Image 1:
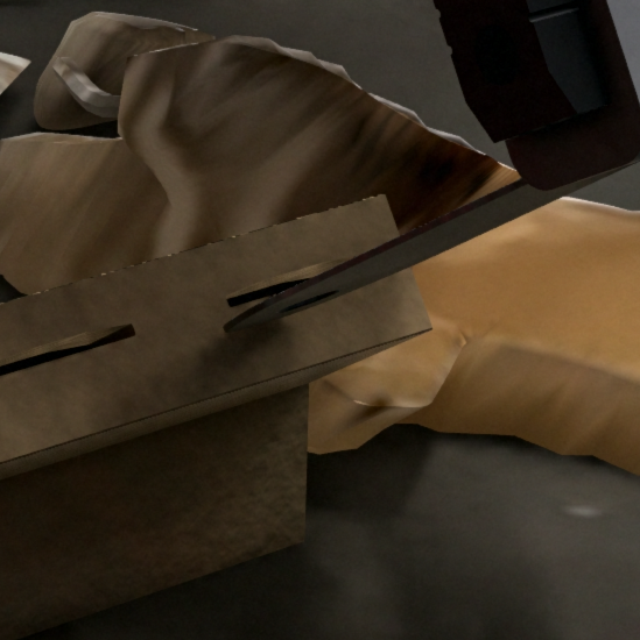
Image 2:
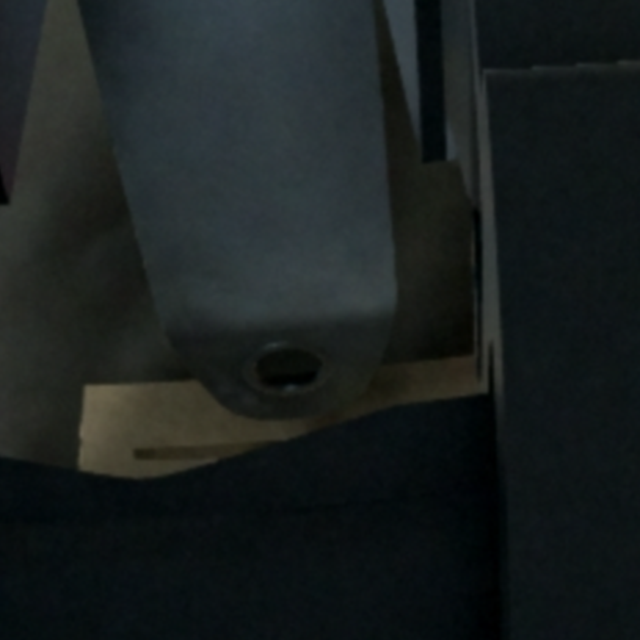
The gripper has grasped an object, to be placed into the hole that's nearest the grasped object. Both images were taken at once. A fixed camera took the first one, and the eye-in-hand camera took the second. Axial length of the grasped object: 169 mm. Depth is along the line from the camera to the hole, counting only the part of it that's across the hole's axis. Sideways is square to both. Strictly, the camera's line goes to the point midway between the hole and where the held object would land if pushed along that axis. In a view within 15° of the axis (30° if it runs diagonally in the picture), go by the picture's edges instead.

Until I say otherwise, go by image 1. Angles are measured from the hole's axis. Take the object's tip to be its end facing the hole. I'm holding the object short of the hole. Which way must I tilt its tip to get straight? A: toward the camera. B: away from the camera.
B
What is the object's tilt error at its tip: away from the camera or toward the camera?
The tip is off by 3° toward the camera.
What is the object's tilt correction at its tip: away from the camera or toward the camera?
The tip needs 3° away from the camera.
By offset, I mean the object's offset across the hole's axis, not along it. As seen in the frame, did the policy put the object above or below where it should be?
Below
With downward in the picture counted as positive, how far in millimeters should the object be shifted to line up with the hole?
-2.7 mm
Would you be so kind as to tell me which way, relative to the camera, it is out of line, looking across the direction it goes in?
Toward the camera
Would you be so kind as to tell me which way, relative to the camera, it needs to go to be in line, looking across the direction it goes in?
Away from the camera
